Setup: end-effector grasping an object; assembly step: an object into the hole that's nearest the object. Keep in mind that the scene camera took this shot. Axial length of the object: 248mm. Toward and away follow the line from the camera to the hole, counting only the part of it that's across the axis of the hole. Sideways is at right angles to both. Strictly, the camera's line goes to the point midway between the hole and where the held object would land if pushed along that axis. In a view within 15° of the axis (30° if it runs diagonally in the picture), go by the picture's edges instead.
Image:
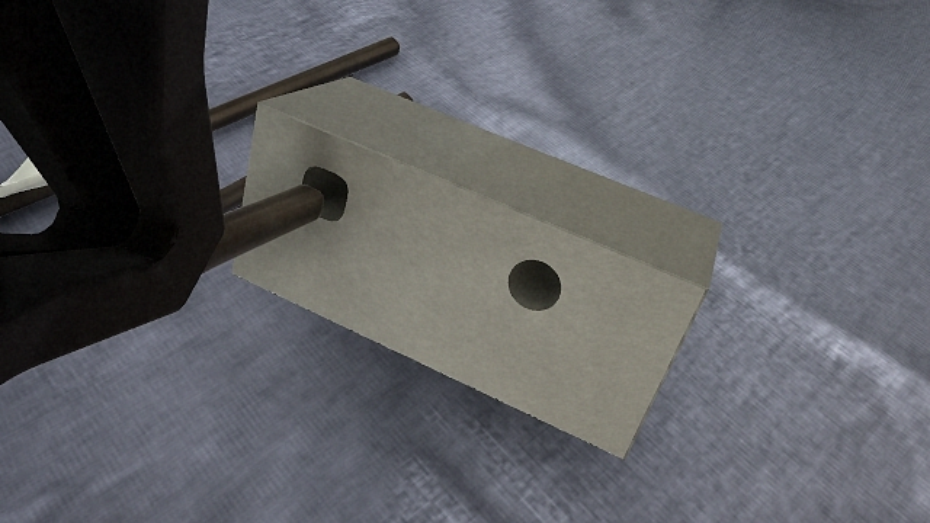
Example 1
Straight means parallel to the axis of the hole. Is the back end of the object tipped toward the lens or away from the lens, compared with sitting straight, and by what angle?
Toward the lens, 3°
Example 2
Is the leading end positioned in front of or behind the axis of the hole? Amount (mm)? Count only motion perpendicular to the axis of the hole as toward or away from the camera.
behind, 3 mm
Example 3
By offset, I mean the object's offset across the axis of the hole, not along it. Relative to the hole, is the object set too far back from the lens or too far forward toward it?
Too far back from the lens, 3 mm.
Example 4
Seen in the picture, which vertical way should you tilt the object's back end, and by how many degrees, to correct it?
Down, 2°
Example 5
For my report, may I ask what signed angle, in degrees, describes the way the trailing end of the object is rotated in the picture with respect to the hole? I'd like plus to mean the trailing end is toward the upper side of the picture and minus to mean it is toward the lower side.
+2°
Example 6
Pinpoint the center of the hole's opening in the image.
(323, 194)
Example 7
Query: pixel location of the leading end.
(310, 201)
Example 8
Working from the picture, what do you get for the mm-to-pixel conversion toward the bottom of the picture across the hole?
5.3
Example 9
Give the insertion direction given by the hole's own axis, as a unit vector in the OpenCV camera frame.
[0.35, -0.35, 0.87]
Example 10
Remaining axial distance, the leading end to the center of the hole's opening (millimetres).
1 mm
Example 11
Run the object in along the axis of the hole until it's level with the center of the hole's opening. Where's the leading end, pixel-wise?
(314, 199)
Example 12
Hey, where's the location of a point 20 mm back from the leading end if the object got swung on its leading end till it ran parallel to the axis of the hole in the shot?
(247, 234)
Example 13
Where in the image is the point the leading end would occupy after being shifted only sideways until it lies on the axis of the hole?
(320, 195)
